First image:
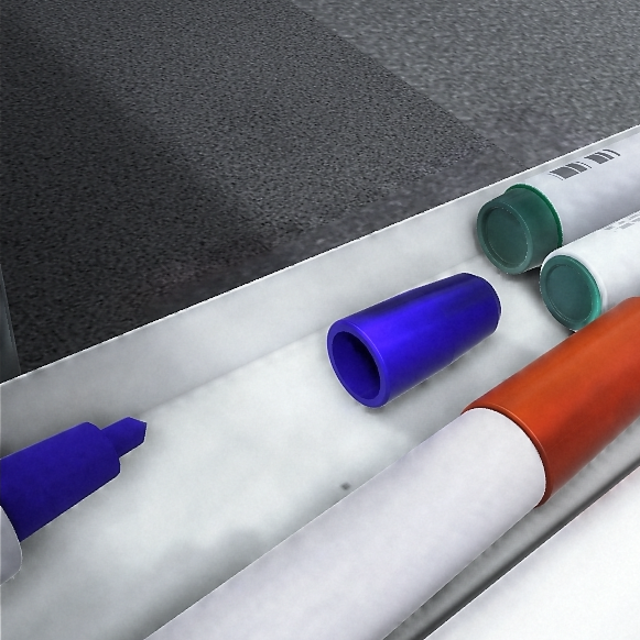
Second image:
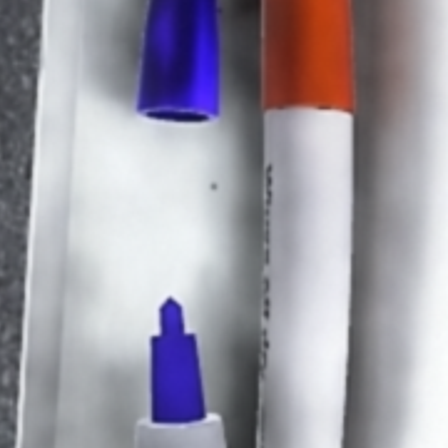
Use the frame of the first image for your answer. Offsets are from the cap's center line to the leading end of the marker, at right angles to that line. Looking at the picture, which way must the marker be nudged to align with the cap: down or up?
Down
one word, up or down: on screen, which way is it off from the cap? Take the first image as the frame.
up
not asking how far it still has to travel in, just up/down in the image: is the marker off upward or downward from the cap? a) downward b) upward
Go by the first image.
b
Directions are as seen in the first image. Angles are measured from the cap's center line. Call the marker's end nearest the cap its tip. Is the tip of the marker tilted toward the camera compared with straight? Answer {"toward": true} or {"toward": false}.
{"toward": false}
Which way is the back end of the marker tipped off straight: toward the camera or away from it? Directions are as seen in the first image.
The back end is tipped toward the camera.
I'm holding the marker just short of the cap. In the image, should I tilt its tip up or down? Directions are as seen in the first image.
Down
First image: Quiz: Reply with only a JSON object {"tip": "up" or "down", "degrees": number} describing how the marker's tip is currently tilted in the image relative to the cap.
{"tip": "up", "degrees": 3.7}
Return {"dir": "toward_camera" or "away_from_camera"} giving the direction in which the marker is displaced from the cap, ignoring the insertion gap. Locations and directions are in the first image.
{"dir": "toward_camera"}
